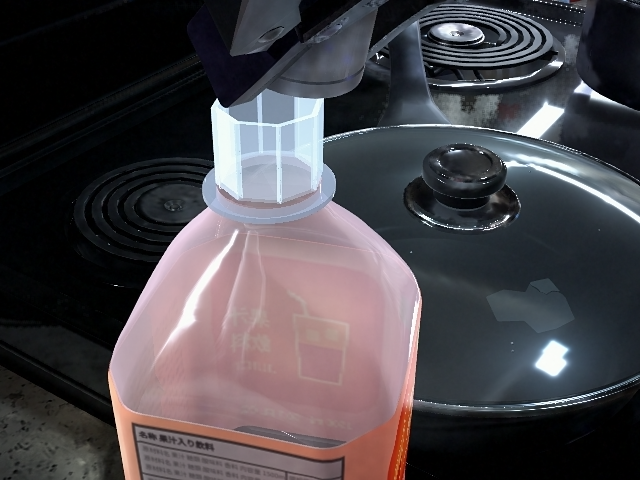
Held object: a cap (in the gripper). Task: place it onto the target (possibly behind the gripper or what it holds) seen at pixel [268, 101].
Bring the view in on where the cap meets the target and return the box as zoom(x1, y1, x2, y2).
zoom(180, 0, 440, 260)
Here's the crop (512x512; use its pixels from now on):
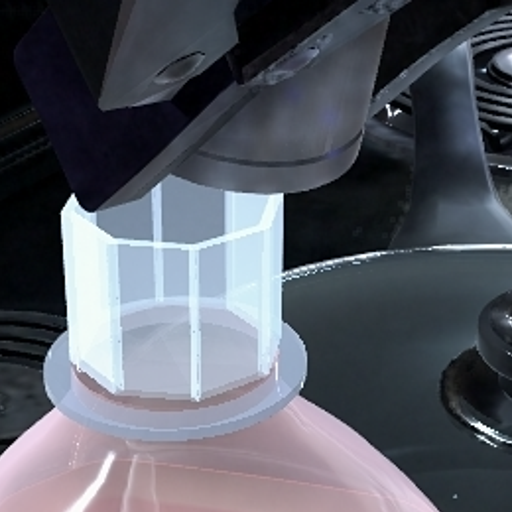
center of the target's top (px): [173, 200]
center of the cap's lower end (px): [233, 122]
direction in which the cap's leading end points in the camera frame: [-0.20, 0.71, 0.68]
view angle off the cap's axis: 58.8°
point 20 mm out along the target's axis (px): [170, 35]
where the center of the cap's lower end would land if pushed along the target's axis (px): [233, 168]
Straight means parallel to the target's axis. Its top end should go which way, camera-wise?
Away from the camera.
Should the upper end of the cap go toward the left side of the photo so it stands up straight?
Yes
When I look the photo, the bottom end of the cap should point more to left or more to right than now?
right
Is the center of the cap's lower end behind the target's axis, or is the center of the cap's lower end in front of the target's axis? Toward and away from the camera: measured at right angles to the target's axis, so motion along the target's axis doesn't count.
behind
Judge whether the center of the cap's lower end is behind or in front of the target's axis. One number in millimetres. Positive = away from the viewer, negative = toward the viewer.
9.3
